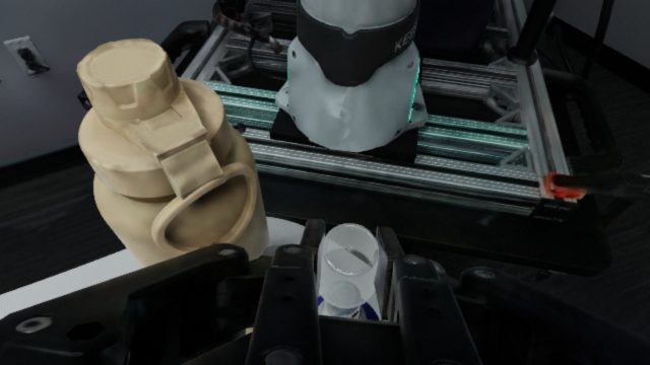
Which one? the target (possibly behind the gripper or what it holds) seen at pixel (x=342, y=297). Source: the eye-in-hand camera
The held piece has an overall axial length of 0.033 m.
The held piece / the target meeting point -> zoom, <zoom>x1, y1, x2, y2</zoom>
<zoom>270, 200, 420, 350</zoom>
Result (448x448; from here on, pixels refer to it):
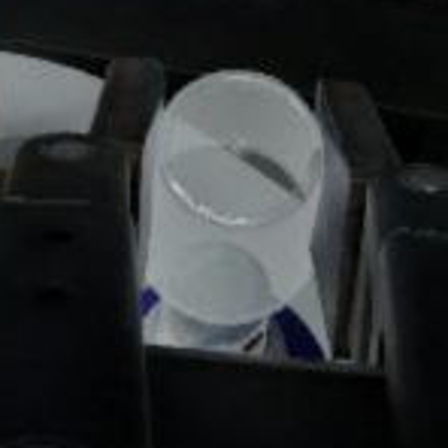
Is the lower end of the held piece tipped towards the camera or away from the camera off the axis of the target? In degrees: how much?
Away, 7°
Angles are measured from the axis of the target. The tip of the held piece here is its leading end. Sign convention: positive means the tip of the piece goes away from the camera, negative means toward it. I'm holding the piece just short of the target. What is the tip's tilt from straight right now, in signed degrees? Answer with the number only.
7
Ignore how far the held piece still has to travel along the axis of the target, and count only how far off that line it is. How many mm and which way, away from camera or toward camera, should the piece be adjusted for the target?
1.9 mm toward the camera.
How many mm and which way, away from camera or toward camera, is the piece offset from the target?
1.9 mm away from the camera.
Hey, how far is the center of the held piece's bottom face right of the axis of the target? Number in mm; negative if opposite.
+0.1
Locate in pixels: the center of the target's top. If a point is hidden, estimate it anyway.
[216, 291]
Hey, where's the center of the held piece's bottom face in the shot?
[225, 229]
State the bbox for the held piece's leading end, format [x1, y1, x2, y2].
[131, 142, 318, 325]
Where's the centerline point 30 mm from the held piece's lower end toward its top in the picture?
[237, 154]
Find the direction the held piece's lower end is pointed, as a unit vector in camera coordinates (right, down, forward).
[-0.01, 0.52, 0.85]
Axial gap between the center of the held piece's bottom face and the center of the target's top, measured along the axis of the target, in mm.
18.3 mm
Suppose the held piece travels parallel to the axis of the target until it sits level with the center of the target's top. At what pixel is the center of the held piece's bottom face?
[219, 279]
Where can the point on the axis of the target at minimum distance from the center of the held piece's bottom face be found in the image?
[223, 241]
